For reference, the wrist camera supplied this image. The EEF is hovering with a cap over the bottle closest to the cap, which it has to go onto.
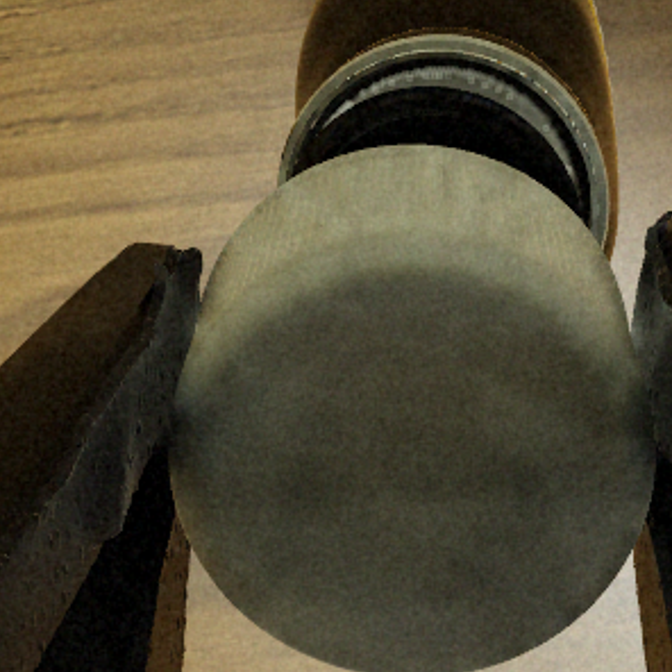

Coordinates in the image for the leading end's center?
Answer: (412, 349)
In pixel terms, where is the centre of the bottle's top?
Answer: (429, 239)
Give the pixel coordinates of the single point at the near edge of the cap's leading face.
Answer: (470, 150)
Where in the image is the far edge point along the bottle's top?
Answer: (389, 382)
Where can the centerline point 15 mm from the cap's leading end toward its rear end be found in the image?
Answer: (411, 464)
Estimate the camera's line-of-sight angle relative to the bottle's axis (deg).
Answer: 16°
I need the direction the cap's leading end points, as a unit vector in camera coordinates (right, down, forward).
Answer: [0.01, -0.21, 0.98]
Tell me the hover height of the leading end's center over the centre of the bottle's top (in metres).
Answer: 0.0146 m
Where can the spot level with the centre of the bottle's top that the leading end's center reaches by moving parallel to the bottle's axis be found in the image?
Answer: (429, 285)
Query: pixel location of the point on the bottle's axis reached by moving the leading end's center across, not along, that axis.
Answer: (412, 296)
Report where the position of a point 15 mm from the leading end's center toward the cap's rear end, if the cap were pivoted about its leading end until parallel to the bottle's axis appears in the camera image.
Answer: (388, 438)
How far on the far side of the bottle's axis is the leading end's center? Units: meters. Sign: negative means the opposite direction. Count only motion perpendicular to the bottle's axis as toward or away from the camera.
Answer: 0.0036
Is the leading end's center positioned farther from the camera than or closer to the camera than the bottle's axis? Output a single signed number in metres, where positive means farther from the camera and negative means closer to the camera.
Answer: 0.0036
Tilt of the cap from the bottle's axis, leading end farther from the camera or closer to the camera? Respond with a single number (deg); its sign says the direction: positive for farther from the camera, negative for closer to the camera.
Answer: -5
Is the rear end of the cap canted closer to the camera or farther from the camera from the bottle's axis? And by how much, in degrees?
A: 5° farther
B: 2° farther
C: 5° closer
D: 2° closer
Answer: A
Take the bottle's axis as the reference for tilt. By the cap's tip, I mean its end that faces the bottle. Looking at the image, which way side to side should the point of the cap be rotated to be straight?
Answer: Right
